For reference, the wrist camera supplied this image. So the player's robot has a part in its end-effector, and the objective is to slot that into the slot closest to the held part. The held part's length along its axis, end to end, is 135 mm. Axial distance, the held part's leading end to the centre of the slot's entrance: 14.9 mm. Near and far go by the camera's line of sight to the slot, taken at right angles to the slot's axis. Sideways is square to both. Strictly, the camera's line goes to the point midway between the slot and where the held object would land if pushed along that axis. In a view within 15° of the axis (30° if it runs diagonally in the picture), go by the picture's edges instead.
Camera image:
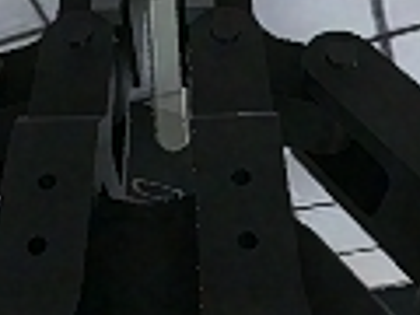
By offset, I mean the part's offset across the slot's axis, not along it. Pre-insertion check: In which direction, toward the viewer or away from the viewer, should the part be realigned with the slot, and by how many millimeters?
Toward the viewer, 3.6 mm
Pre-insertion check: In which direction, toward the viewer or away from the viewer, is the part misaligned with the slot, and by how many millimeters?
Away from the viewer, 3.6 mm
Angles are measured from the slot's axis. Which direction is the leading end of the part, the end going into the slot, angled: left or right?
right
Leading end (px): [174, 151]
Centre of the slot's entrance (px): [158, 191]
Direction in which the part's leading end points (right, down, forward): [0.03, 0.74, 0.67]
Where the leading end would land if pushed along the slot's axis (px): [158, 181]
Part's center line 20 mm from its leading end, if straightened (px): [199, 105]
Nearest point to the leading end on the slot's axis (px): [175, 161]
